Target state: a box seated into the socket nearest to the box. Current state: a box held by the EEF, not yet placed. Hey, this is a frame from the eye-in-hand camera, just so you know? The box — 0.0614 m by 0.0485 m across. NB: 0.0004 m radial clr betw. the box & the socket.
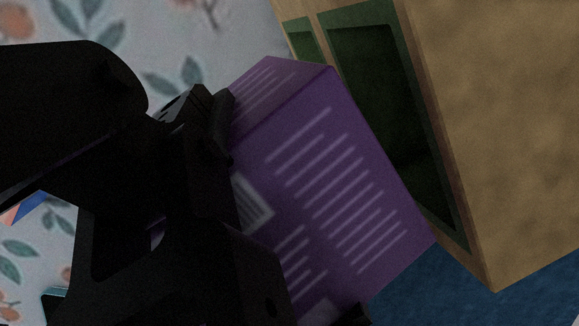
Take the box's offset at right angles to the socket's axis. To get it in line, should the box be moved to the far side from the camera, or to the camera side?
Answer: To the far side from the camera, 4.2 mm.
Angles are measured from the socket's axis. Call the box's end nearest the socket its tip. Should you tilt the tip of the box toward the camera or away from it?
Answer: toward
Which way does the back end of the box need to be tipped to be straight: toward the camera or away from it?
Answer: The back end needs to be tipped away from the camera.
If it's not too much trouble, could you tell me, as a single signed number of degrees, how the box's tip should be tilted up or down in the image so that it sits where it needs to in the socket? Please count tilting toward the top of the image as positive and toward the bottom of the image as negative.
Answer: -12°
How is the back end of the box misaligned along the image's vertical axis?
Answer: Tilted down
